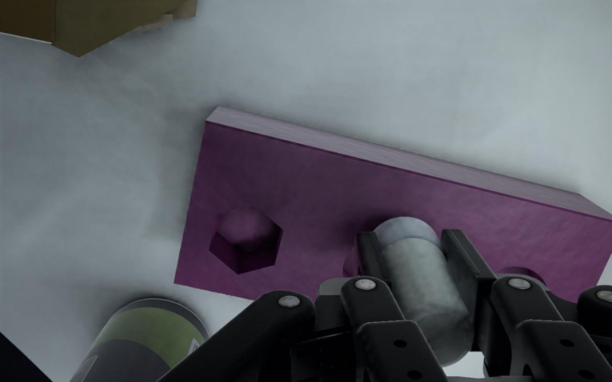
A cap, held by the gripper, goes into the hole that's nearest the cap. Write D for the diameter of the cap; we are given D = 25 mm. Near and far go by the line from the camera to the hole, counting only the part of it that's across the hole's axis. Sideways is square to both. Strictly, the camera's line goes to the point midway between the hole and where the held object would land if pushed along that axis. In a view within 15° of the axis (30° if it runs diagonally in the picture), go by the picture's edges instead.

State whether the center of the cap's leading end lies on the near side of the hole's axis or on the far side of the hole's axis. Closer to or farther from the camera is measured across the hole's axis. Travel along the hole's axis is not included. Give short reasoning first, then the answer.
Leading end at (401, 250), hole at (381, 271)
Gap along the axis ≈ 13.9 mm
Pushed straight in, it lands at (395, 234)
Its miss has a component of 30.2 px to the near side
Scale that way ≈ 2.46 px/mm
Offset = 30.2 / 2.46 = 12.3 mm
Answer: near side
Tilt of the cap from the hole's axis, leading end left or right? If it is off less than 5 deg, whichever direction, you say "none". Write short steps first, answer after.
Leading end at (401, 250)
50 mm back along its center line: (436, 336)
If it were straight, that would be at (438, 335)
The difference has a component of 2.0 px left
At about 4.07 px/mm, that's 2.0 / 4.07 = 0.5 mm
Its back end leans asin(0.5 / 50) = 1° that way, so its leading end points right
Answer: none
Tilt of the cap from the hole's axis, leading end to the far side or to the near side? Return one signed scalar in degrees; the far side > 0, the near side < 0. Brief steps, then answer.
If it were straight, the cap would be seen about 27° from end-on
It's seen about 27° from end-on
Its back end leans 27 - 27 = 0°
Answer: 0
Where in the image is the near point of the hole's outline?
(368, 238)
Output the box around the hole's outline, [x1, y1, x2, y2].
[342, 235, 419, 304]
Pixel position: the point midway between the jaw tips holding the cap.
(406, 257)
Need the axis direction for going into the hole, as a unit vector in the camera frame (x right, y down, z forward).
[-0.01, -0.31, 0.95]
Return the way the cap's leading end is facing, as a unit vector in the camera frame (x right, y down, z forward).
[0.00, -0.32, 0.95]
